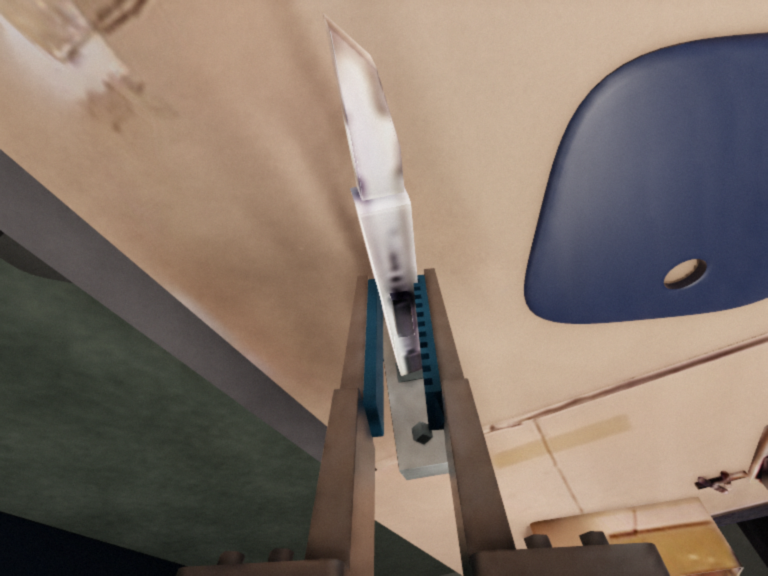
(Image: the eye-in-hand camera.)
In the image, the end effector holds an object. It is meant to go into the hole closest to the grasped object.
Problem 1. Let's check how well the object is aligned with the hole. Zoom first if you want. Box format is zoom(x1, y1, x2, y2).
zoom(360, 310, 460, 410)
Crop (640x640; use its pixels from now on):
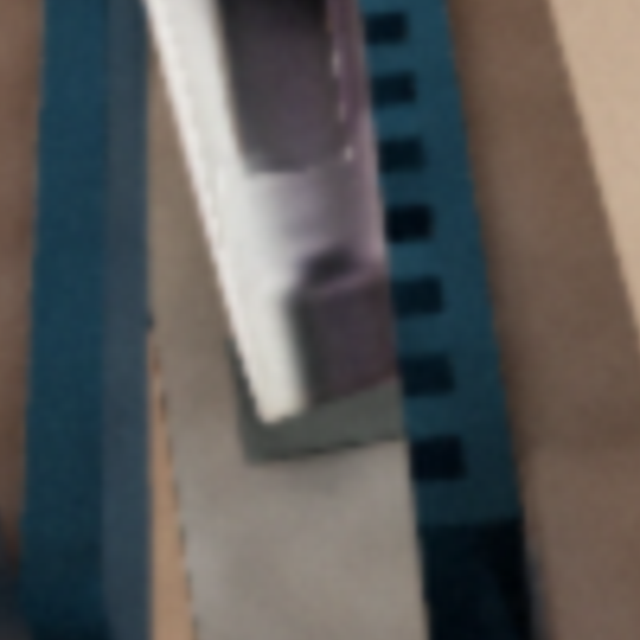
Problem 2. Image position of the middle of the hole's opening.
(326, 386)
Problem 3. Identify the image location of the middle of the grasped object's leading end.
(327, 352)
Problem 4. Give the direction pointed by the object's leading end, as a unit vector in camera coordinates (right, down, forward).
[0.11, 0.50, 0.86]
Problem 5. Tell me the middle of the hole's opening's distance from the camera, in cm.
21.0 cm
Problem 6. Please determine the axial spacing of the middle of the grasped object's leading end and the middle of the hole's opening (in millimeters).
6.8 mm
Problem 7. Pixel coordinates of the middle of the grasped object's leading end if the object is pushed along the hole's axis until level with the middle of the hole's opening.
(332, 381)
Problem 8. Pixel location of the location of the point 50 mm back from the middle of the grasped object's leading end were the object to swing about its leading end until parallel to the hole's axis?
(272, 78)
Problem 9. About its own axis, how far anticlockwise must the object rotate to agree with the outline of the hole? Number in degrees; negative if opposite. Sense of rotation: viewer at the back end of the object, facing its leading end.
-9
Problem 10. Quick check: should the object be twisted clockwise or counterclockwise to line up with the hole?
clockwise
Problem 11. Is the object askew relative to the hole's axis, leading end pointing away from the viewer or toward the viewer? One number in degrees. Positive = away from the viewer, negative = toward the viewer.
1
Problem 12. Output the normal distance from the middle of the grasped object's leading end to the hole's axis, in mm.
0.7 mm
